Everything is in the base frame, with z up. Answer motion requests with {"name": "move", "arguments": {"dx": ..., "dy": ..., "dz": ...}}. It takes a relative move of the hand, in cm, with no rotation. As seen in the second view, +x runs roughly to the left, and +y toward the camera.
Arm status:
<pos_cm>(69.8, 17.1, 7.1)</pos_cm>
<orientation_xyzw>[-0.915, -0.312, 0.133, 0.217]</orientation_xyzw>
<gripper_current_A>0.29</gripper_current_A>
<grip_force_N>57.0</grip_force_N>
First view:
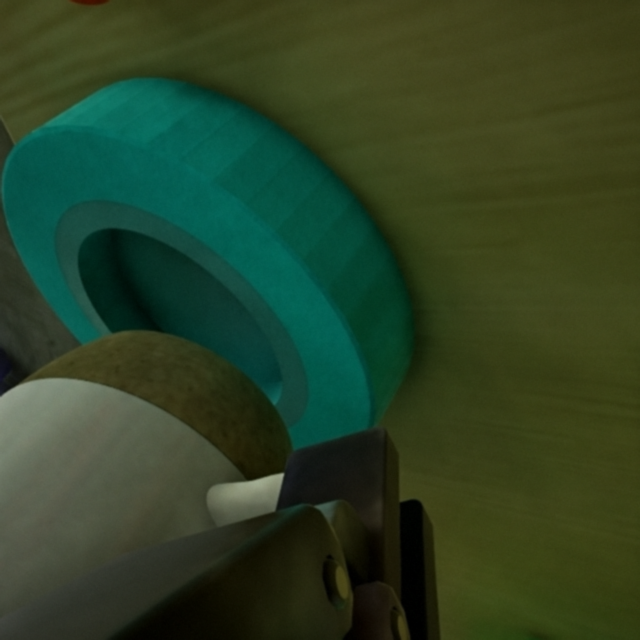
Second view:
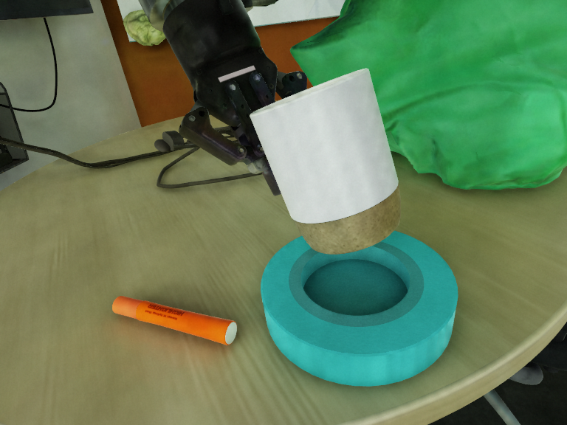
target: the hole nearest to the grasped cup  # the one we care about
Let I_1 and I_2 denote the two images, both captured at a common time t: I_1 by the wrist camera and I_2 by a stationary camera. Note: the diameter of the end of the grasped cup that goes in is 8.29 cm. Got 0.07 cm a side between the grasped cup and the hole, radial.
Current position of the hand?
(69.8, 17.1, 7.1)
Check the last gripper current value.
0.29 A
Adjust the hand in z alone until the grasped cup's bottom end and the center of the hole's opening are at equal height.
{"name": "move", "arguments": {"dx": 0.0, "dy": 0.0, "dz": -2.8}}
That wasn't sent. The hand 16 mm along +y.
{"name": "move", "arguments": {"dx": 0.0, "dy": 1.6, "dz": 0.0}}
